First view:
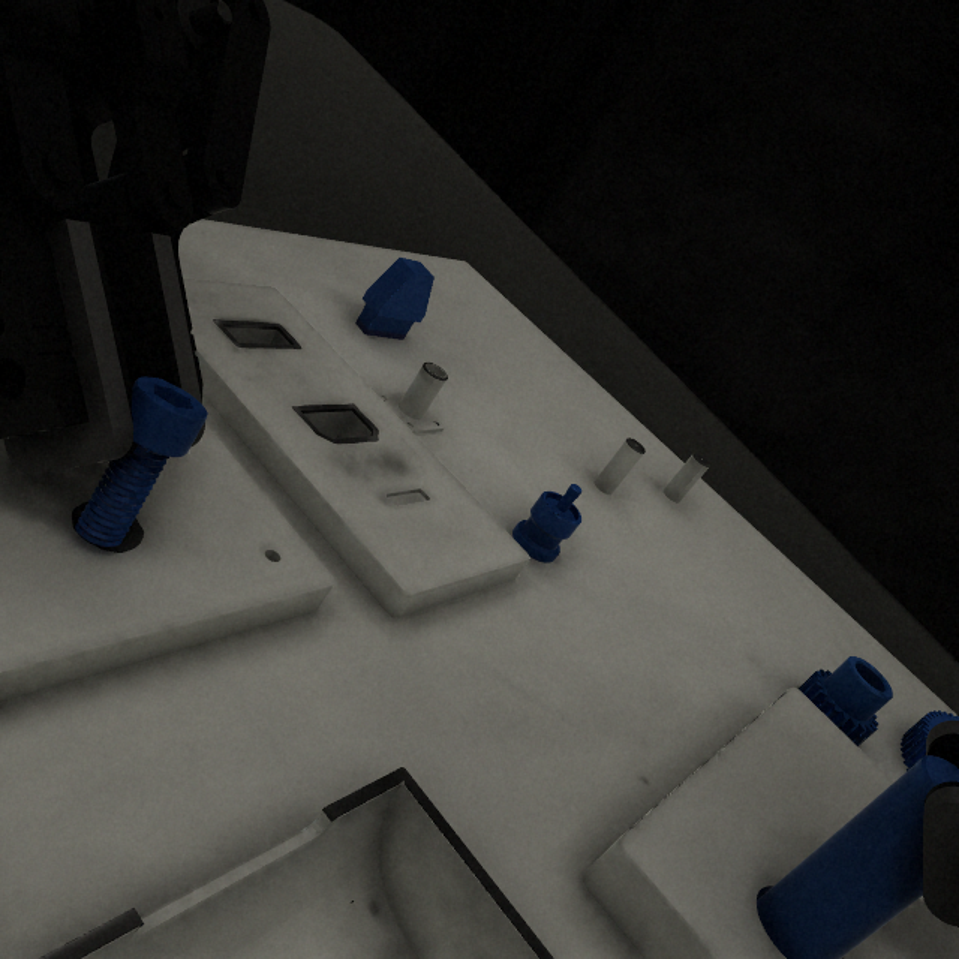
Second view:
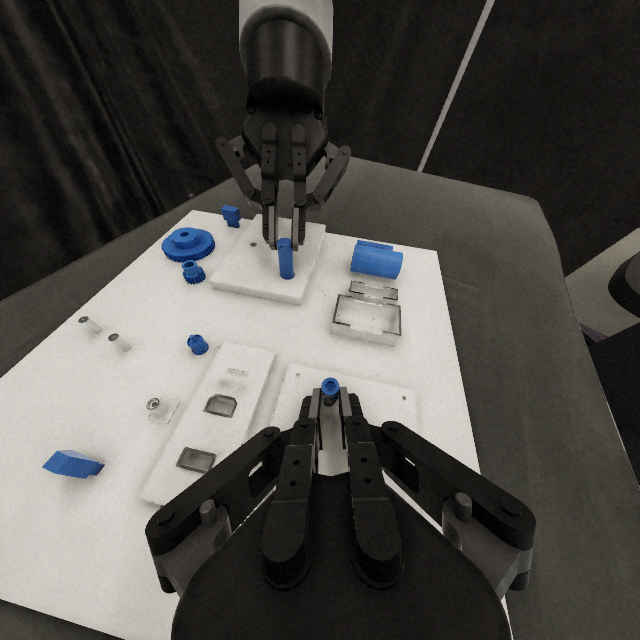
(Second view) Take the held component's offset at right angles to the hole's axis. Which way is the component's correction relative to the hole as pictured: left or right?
Left
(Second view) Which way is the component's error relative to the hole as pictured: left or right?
Right
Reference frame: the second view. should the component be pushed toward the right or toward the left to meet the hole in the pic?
toward the left
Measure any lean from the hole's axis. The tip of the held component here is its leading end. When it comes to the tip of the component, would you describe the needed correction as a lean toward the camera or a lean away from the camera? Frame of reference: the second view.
Toward
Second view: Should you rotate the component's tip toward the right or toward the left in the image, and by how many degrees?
Toward the left, 10°
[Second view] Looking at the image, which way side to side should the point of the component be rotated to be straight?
Left
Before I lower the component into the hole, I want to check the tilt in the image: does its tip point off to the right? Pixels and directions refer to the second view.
Yes
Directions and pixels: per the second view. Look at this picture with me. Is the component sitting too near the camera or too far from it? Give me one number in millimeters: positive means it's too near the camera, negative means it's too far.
-3.1 mm
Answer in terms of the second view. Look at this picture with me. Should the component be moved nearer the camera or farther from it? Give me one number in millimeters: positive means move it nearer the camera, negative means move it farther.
+3.1 mm
